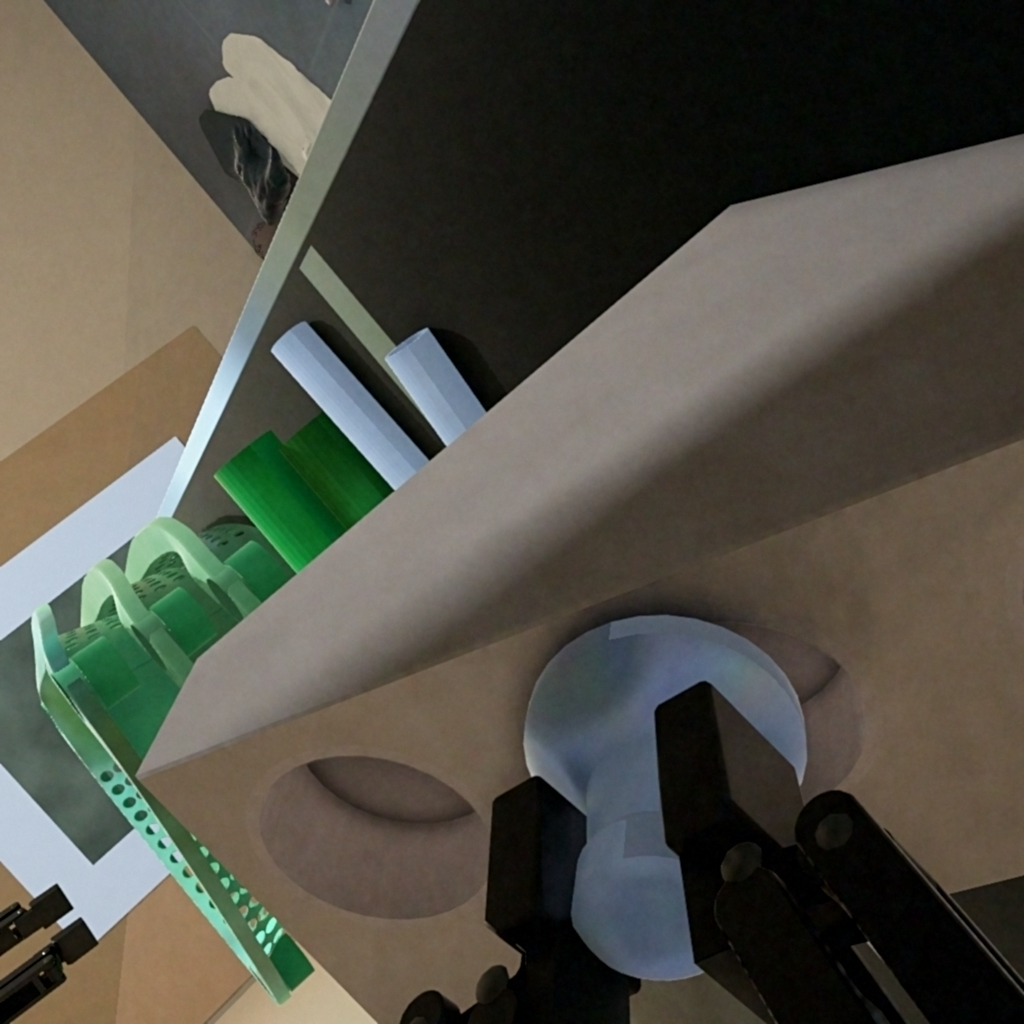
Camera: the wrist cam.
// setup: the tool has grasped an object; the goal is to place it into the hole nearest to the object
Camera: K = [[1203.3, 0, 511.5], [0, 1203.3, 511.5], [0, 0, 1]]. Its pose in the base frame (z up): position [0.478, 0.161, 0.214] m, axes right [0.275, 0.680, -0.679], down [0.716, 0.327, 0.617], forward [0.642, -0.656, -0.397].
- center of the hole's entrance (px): (726,727)
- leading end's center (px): (663,732)
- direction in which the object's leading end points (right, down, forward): [0.14, -0.45, 0.88]
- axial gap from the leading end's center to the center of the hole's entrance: 5 mm
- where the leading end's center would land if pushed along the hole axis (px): (664,706)
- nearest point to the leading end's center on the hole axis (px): (726,753)
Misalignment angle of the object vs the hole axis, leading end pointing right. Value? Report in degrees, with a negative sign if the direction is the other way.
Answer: 0
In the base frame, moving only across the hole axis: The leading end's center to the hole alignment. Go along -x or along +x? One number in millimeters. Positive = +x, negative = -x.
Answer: 5
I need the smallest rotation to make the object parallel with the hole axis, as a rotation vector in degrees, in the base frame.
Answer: [1, 5, -4]
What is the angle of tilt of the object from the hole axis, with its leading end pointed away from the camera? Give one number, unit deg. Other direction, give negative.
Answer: 7
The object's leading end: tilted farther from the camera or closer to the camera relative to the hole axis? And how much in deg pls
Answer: farther, 7°
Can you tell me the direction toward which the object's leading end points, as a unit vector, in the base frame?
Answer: [0.28, -0.63, -0.72]
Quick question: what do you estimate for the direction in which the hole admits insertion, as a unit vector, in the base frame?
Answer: [0.17, -0.63, -0.76]
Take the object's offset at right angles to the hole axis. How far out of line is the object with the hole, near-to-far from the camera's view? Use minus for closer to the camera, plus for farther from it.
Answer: -3 mm
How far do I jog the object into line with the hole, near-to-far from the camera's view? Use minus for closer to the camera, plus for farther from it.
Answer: +3 mm
